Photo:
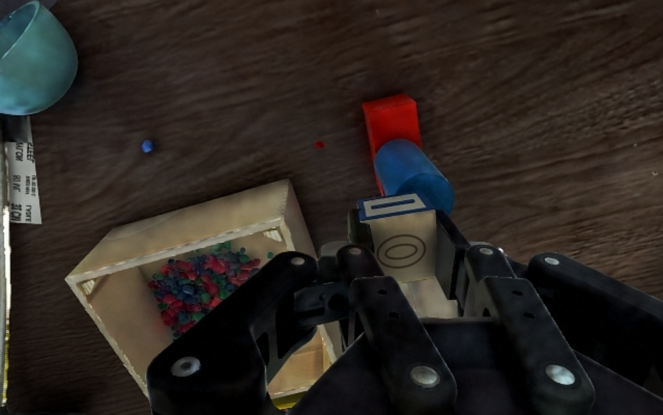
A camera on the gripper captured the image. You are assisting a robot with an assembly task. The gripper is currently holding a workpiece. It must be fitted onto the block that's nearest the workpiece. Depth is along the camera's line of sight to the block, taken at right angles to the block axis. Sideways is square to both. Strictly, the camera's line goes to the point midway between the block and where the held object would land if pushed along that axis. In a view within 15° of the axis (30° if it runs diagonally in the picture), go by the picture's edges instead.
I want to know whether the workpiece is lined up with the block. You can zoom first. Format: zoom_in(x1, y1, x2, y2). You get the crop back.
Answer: zoom_in(250, 110, 500, 360)
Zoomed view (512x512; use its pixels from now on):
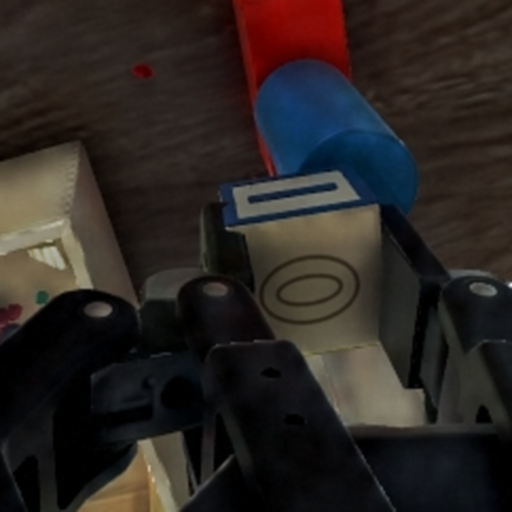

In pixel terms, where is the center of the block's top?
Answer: (356, 191)

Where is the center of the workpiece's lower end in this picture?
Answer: (289, 237)

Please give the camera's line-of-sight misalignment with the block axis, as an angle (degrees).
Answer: 29 degrees

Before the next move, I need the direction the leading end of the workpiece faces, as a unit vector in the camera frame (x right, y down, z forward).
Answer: [-0.02, -0.30, 0.95]

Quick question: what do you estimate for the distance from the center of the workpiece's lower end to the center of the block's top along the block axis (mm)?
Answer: 4.4 mm

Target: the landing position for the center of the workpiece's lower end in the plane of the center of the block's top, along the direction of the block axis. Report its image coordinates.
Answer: (286, 228)

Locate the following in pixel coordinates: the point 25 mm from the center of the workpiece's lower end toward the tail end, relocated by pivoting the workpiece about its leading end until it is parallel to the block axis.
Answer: (313, 296)

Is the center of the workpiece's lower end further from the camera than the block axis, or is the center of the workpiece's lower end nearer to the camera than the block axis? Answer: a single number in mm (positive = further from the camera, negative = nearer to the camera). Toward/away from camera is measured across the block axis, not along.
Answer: 0.9

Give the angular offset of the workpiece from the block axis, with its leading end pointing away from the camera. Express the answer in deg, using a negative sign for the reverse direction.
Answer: 7

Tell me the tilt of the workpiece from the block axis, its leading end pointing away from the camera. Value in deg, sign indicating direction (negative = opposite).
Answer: 7

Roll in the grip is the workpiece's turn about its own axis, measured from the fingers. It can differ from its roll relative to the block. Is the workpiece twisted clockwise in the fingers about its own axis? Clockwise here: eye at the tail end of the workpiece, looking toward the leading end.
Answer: no
